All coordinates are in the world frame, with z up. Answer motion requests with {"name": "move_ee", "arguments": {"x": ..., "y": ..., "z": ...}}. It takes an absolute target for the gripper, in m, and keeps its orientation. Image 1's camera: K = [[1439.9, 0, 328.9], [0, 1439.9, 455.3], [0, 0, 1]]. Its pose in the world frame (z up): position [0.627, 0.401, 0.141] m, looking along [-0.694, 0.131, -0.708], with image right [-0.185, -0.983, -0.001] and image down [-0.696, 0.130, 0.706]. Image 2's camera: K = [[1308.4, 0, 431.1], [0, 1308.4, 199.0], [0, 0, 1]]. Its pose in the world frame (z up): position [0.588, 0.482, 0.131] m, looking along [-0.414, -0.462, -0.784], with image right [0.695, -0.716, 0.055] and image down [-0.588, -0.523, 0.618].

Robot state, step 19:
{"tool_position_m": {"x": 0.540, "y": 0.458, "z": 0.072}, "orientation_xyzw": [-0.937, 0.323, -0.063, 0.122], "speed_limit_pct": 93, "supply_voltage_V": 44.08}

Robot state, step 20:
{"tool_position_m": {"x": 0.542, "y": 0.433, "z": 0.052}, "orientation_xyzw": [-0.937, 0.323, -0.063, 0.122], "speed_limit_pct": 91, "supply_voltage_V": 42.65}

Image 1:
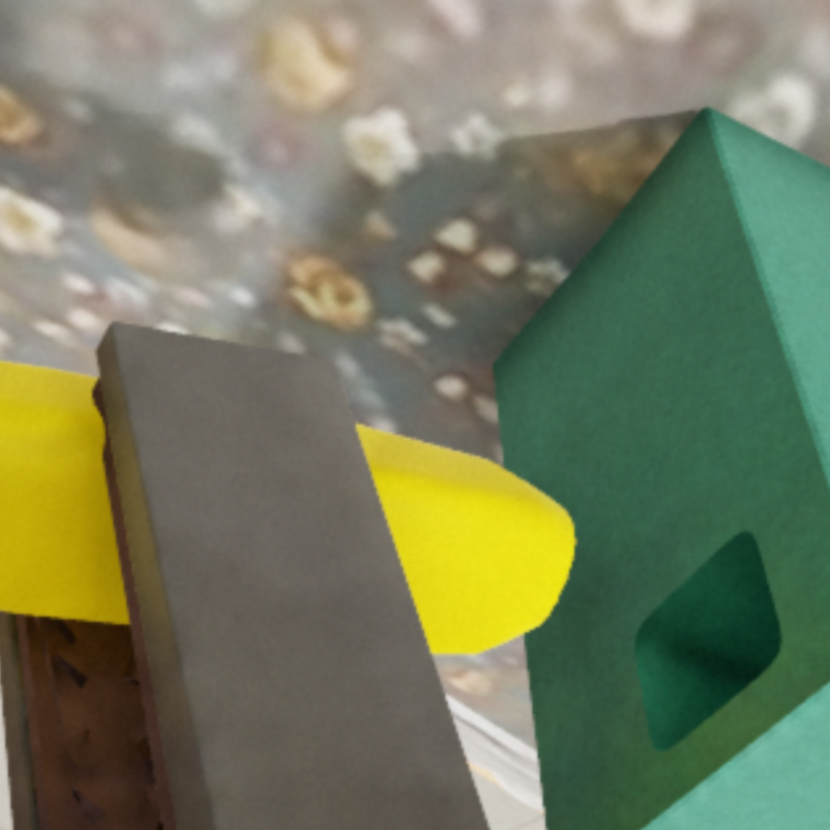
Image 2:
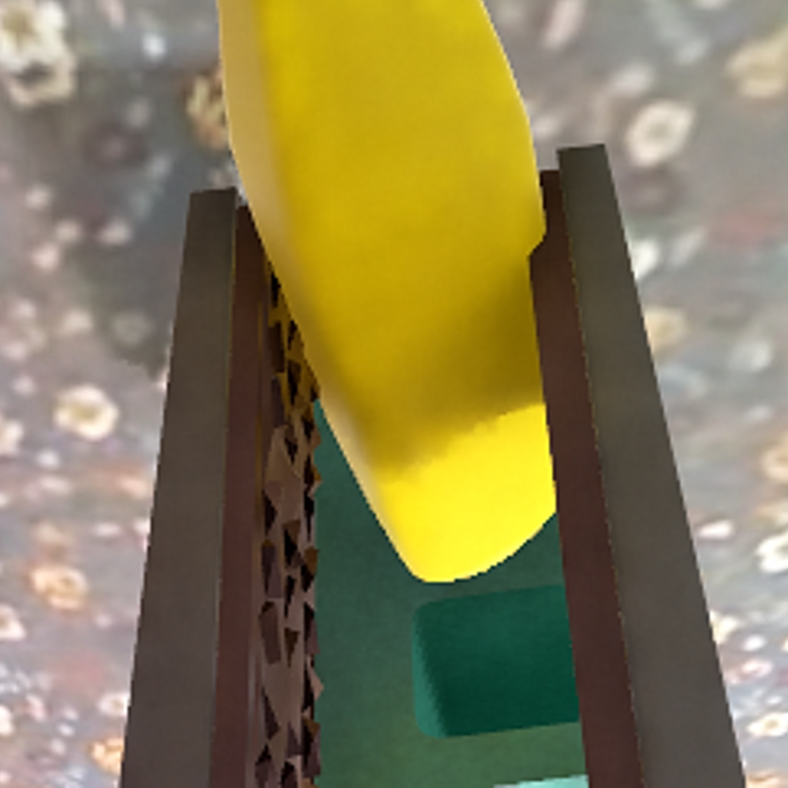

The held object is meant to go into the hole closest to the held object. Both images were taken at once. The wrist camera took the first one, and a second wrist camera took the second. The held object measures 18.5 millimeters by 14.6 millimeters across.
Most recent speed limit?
91%
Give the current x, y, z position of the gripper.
{"x": 0.542, "y": 0.433, "z": 0.052}
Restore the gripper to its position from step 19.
{"name": "move_ee", "arguments": {"x": 0.540, "y": 0.458, "z": 0.072}}
